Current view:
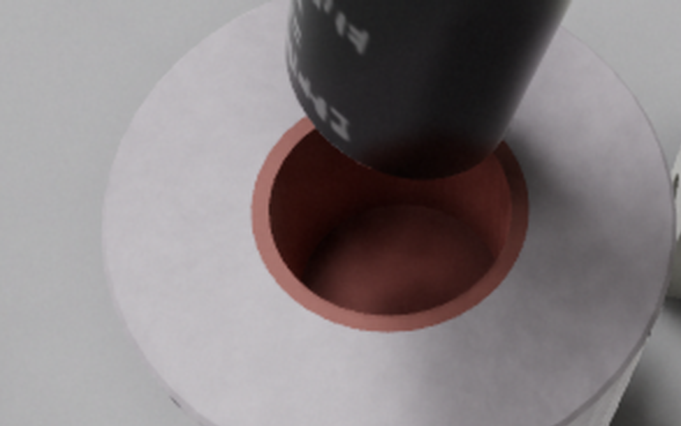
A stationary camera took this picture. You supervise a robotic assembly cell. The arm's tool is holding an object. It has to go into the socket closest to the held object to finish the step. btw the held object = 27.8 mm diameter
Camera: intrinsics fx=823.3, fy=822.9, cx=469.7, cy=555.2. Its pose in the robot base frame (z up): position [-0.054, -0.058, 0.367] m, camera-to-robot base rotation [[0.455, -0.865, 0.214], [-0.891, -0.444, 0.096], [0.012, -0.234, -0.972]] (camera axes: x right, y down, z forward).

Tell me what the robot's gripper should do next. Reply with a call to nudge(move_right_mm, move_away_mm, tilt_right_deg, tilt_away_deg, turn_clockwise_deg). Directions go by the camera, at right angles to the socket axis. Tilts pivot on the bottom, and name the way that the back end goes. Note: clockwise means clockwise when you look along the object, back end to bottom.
nudge(-3.1, -9.2, -15, 6, 0)
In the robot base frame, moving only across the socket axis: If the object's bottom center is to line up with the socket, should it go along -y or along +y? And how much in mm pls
-y, 2.5 mm
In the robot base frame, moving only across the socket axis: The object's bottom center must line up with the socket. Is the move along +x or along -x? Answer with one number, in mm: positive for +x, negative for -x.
-9.4
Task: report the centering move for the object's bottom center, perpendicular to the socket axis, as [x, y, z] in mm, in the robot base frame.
[-9.4, -2.5, 0.0]
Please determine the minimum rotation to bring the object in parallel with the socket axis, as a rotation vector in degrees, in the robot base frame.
[-16, -4, 0]
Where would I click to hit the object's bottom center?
[401, 80]
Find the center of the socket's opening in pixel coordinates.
[390, 206]
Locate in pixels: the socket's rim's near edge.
[401, 315]
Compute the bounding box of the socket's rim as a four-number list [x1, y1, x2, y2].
[268, 104, 510, 315]
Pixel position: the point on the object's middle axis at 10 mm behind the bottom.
[420, 15]
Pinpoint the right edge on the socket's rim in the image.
[510, 195]
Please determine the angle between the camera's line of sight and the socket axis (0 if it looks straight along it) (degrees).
37°
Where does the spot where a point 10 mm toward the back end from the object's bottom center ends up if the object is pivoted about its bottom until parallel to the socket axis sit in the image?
[395, 7]
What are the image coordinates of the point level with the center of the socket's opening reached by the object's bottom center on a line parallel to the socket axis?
[407, 144]
